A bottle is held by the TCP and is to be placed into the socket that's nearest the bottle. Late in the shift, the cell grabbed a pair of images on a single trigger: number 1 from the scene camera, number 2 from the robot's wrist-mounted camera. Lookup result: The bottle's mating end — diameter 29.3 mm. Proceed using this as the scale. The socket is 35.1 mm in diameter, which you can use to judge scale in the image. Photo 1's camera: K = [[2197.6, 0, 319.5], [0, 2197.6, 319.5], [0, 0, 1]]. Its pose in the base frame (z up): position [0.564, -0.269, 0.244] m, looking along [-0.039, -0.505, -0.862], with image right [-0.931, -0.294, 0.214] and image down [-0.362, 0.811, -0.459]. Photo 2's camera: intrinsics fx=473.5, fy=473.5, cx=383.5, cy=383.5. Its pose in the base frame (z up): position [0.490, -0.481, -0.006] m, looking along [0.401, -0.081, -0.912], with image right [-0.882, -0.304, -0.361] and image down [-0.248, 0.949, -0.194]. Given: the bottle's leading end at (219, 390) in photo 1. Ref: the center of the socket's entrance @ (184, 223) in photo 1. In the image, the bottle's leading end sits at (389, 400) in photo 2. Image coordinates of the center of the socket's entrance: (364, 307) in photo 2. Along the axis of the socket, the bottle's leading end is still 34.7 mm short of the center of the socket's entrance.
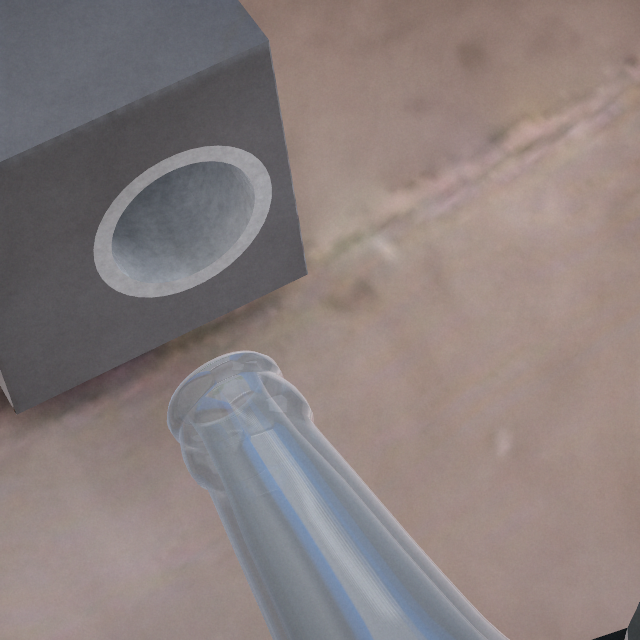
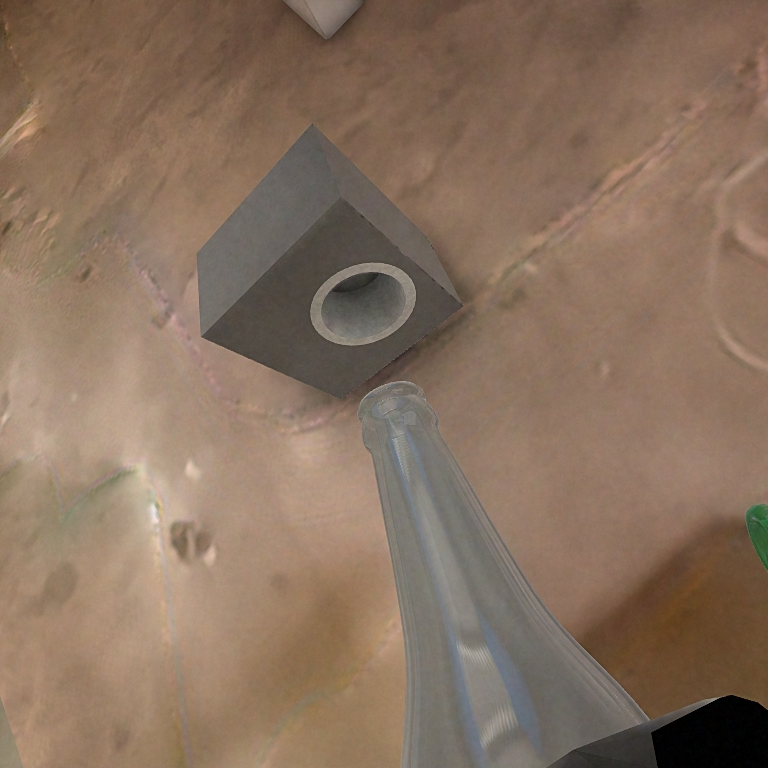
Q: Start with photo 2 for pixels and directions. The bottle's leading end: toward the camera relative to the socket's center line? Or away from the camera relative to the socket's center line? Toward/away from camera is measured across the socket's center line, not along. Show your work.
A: Photo 2: leading end at (389, 400), socket at (364, 307)
Photo 1: leading end at (219, 390), socket at (184, 223)
Let g be the gap along the axis, d the offset away from photo 2's camera, and s the offset to the right in photo 2
s ≈ -2.7 mm
In photo 2 it looks 37.1 mm out along the axis: 0.7 g + 0.71 d + 0.01 s = 37.1
In photo 1 it looks -14.0 mm across the axis (right is positive): -0.67 d + 0.74 s = -14.0
Solving: g = 34.9 mm, d = 17.9 mm
Answer: away
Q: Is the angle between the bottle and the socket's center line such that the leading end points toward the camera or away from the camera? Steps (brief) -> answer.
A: If it were straight, the bottle would be seen about 56° from end-on
It's seen about 59° from end-on
Its rear end leans 59 - 56 = 3° away from the camera, so its leading end points toward the camera
Answer: toward
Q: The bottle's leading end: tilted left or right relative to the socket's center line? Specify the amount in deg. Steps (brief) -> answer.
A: Leading end at (389, 400)
50 mm back along its center line: (433, 521)
If it were straight, that would be at (430, 520)
The difference has a component of 2.9 px right
At about 3.02 px/mm, that's 2.9 / 3.02 = 1.0 mm
Its rear end leans asin(1.0 / 50) = 1° that way, so its leading end points left
Answer: 1° left
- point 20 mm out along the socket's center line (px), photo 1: (224, 282)
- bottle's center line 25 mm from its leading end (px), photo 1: (272, 475)
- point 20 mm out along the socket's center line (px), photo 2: (376, 342)
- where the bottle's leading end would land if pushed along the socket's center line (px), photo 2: (367, 337)
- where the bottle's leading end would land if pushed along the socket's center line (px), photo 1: (150, 284)
